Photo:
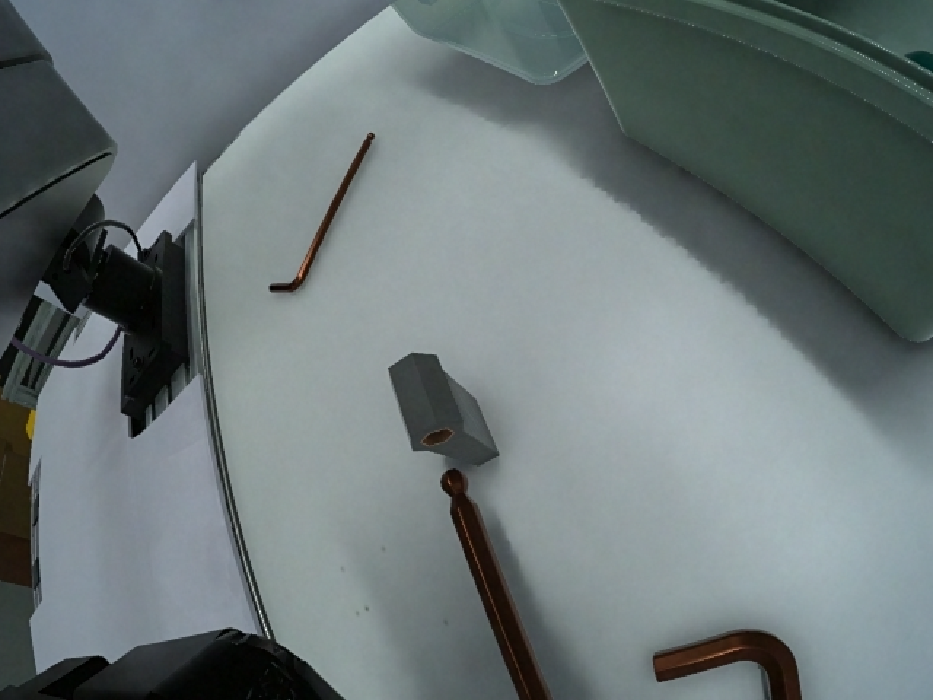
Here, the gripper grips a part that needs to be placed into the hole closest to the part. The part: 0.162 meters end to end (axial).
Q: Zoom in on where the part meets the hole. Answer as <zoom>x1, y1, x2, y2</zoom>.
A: <zoom>370, 420, 540, 590</zoom>
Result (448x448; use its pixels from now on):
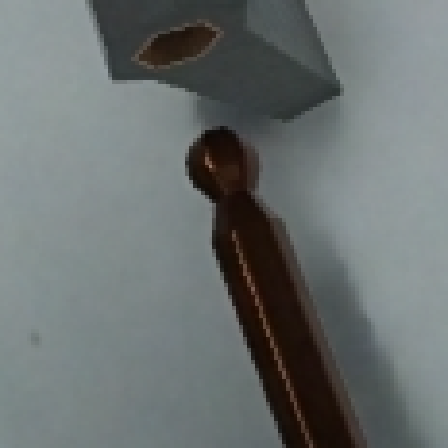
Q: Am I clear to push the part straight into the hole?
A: Yes. It's lined up and straight, so push it straight in.
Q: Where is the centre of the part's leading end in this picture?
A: [213, 134]
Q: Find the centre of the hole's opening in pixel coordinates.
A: [178, 46]
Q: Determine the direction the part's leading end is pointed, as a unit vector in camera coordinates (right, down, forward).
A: [-0.32, -0.78, 0.53]
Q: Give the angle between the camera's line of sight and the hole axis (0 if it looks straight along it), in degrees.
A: 66
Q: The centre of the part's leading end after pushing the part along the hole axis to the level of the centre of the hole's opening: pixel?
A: [179, 45]
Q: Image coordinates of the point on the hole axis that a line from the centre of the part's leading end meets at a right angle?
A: [211, 135]
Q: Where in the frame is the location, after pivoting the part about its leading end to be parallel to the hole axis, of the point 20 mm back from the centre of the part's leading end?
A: [271, 287]
